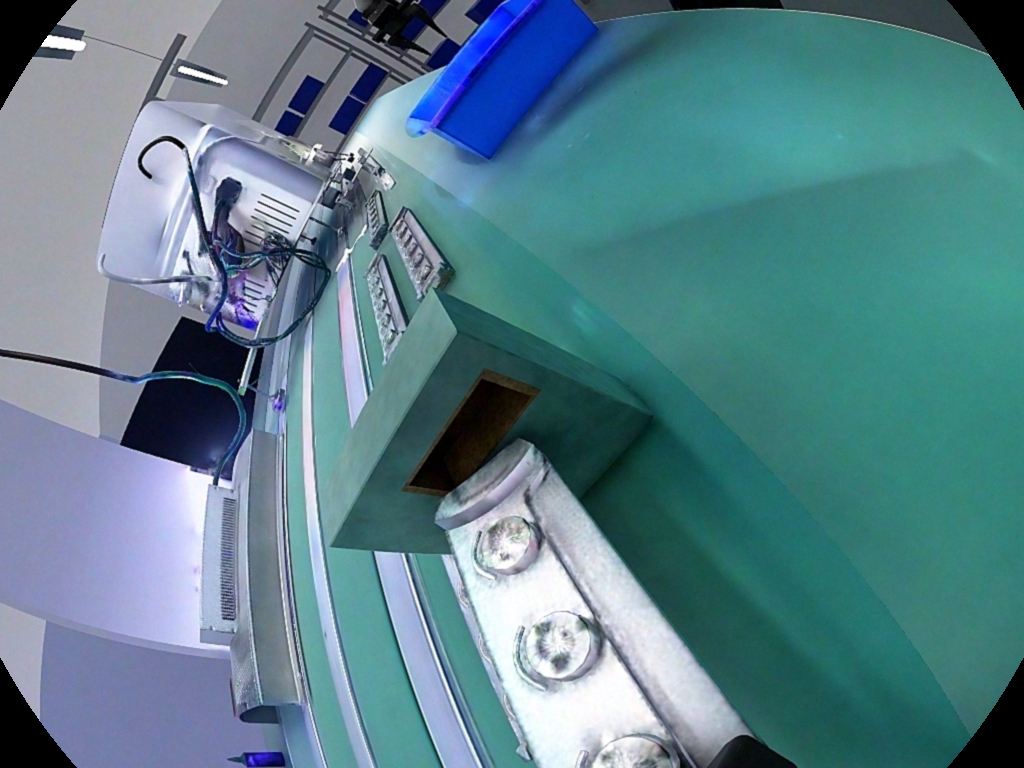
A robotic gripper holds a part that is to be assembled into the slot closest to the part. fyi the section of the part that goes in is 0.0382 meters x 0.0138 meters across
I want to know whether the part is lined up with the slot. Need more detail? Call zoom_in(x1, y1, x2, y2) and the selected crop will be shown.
zoom_in(220, 178, 810, 768)
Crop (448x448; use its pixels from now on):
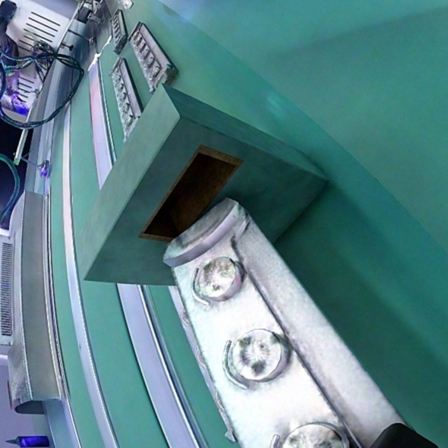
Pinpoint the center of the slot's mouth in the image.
(188, 201)
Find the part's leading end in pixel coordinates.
(203, 230)
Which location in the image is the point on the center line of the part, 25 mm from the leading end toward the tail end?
(225, 272)
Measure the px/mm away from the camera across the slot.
1.7
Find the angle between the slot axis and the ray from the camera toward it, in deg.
49 degrees
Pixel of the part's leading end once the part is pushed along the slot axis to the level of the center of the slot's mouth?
(199, 221)
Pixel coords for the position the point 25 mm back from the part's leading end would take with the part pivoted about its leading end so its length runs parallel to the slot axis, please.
(227, 279)
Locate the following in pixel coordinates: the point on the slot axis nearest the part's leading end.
(192, 211)
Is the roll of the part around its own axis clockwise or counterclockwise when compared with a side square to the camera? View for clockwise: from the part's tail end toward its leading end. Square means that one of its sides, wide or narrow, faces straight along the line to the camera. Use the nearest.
Counterclockwise
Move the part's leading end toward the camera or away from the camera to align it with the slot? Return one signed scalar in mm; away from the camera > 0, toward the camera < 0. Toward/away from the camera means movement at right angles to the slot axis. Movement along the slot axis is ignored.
-15.0
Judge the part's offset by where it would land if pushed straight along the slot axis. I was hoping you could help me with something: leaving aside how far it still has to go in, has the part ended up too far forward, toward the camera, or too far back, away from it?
back
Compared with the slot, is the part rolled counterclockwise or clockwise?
Clockwise
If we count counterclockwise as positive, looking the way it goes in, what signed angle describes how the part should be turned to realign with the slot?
23°
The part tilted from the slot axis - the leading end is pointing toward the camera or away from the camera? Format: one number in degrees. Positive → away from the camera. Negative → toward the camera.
+13
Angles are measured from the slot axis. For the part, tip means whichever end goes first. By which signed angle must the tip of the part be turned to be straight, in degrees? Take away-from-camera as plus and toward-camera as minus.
-13°
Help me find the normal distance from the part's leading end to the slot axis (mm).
15.0 mm
